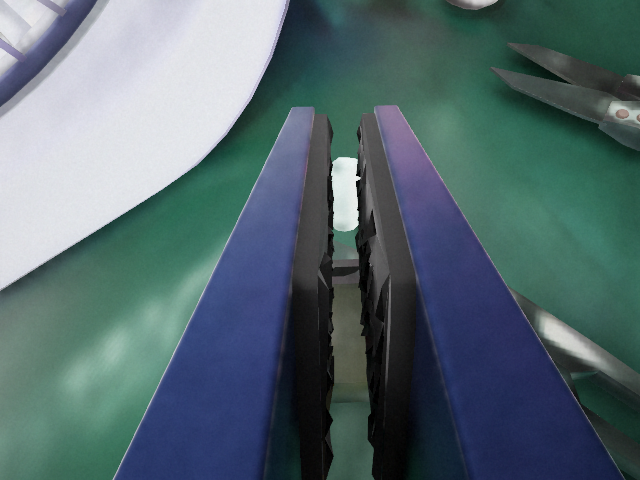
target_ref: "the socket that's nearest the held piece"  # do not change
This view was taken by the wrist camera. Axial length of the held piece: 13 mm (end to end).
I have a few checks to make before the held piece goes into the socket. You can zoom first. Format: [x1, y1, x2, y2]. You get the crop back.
[270, 120, 440, 290]
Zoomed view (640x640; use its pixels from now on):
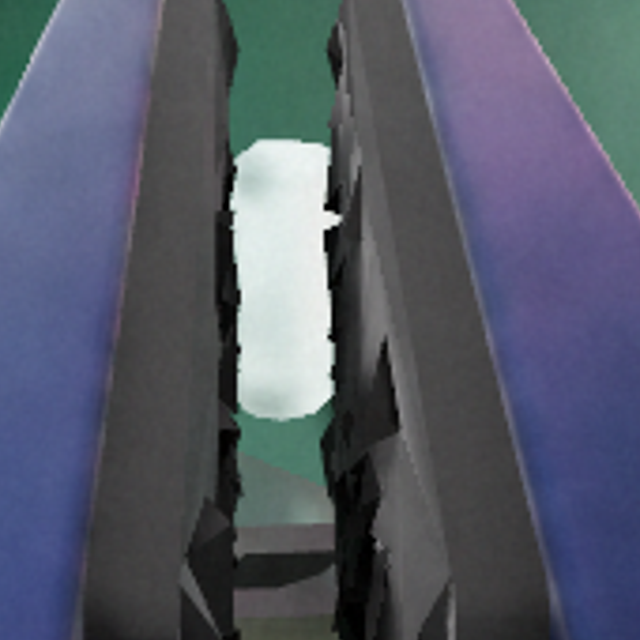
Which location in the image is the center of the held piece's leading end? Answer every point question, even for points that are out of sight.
(288, 412)
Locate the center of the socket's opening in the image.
(285, 570)
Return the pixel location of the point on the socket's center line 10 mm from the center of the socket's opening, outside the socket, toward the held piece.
(284, 379)
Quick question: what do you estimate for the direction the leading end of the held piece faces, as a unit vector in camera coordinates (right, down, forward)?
[0.02, 0.88, 0.47]
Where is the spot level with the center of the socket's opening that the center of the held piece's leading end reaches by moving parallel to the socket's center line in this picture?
(288, 551)
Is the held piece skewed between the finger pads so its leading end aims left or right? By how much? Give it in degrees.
0 deg
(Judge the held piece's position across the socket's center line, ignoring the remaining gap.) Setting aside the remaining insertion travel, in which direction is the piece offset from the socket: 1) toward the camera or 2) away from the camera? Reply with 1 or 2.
2
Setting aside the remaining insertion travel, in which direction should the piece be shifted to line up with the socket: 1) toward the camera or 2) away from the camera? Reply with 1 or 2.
1
